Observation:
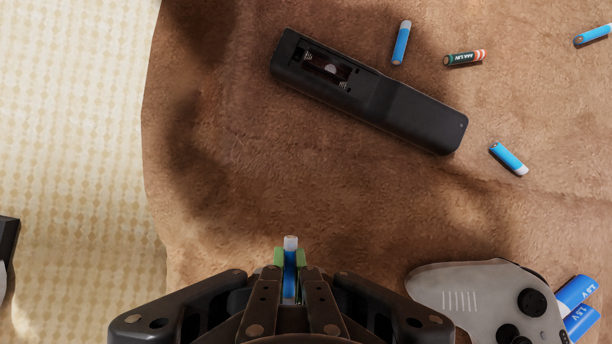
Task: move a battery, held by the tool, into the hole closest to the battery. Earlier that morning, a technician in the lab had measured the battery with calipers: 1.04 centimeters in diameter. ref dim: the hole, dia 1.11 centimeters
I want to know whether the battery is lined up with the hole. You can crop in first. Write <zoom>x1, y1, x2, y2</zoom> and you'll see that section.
<zoom>230, 240, 330, 340</zoom>
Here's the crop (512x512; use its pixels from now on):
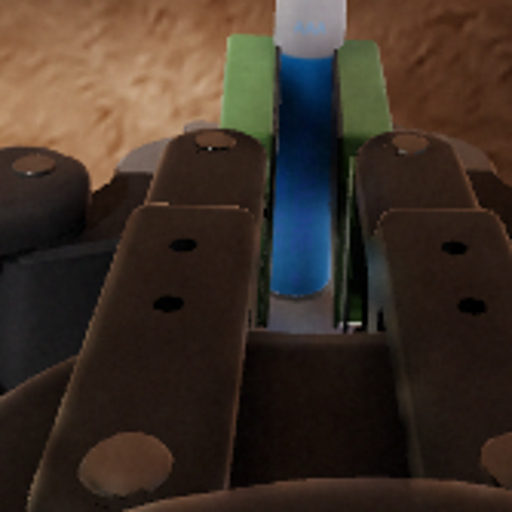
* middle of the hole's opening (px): [294, 281]
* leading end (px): [294, 285]
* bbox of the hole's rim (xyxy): [257, 261, 331, 302]
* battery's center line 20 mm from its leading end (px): [302, 149]
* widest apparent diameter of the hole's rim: 74 px
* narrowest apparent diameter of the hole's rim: 40 px
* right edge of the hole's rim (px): [331, 283]
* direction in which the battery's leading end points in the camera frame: [-0.06, 1.00, -0.02]
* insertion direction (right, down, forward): [-0.08, 1.00, -0.01]
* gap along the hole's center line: 1 mm
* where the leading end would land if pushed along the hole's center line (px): [294, 292]

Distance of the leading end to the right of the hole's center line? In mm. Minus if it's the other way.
0

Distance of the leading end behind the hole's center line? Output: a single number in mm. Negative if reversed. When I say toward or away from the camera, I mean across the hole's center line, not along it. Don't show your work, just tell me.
-3
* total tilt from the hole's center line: 1°
